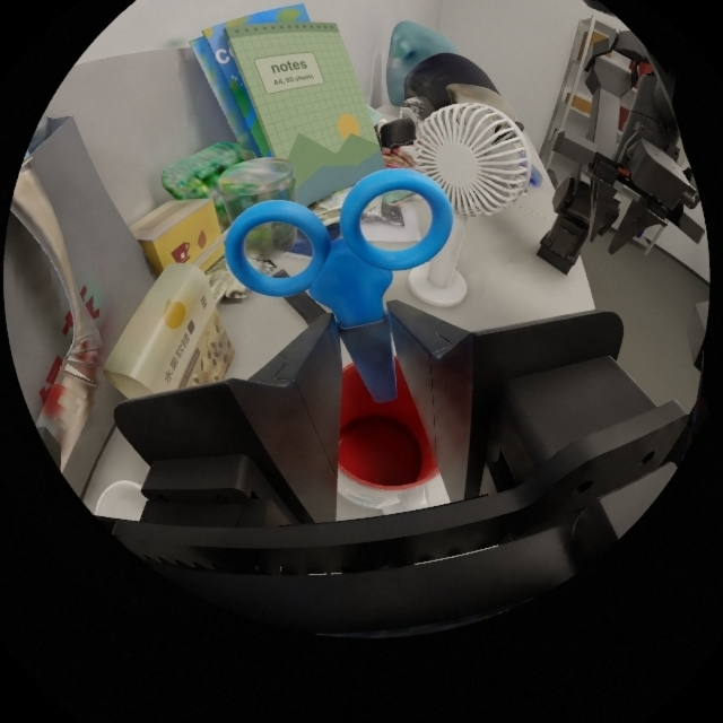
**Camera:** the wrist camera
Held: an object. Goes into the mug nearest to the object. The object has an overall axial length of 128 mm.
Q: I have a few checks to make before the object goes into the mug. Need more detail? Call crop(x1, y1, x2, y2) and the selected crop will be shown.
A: crop(230, 250, 530, 550)
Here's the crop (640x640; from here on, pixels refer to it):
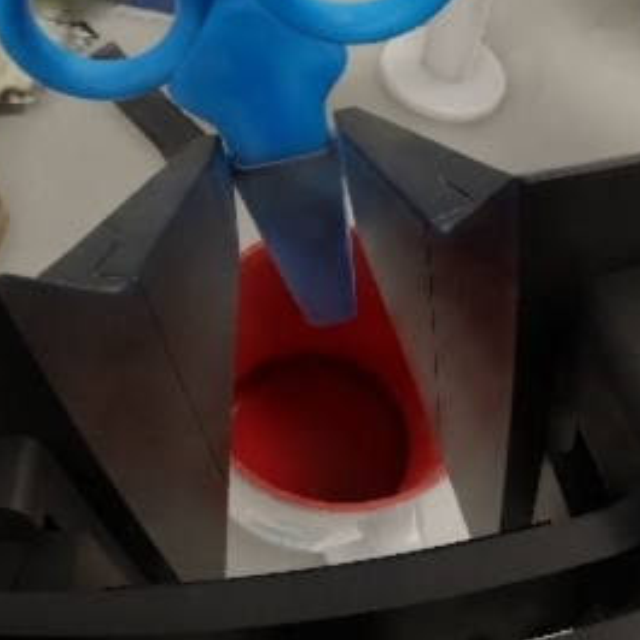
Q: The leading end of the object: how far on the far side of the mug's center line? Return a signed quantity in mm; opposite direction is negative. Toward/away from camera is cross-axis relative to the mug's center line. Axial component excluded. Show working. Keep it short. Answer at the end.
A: Bottom at (332,315), mug at (343,355)
Gap along the axis ≈ 0.6 mm
Pushed straight in, it lands at (332,316)
Its miss has a component of 33.6 px to the far side
Scale that way ≈ 3.47 px/mm
Offset = 33.6 / 3.47 = 9.7 mm
Answer: 9.7
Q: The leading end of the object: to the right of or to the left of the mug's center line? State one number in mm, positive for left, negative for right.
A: 5.8
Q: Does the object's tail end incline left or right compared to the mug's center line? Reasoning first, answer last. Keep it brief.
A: Bottom at (332,315)
50 mm back along its center line: (302,215)
If it were straight, that would be at (362,204)
The difference has a component of 53.9 px left
At about 5.05 px/mm, that's 53.9 / 5.05 = 10.7 mm
Its tail end leans asin(10.7 / 50) = 12° that way, so its bottom points right
Answer: Left
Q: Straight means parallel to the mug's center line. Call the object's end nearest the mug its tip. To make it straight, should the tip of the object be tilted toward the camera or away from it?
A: The tip should be tilted 7° toward the camera.
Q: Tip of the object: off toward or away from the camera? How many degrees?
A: Away, 7°
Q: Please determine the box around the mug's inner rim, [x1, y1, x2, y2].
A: [192, 230, 487, 504]
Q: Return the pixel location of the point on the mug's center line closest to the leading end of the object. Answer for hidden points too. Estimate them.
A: (344,354)
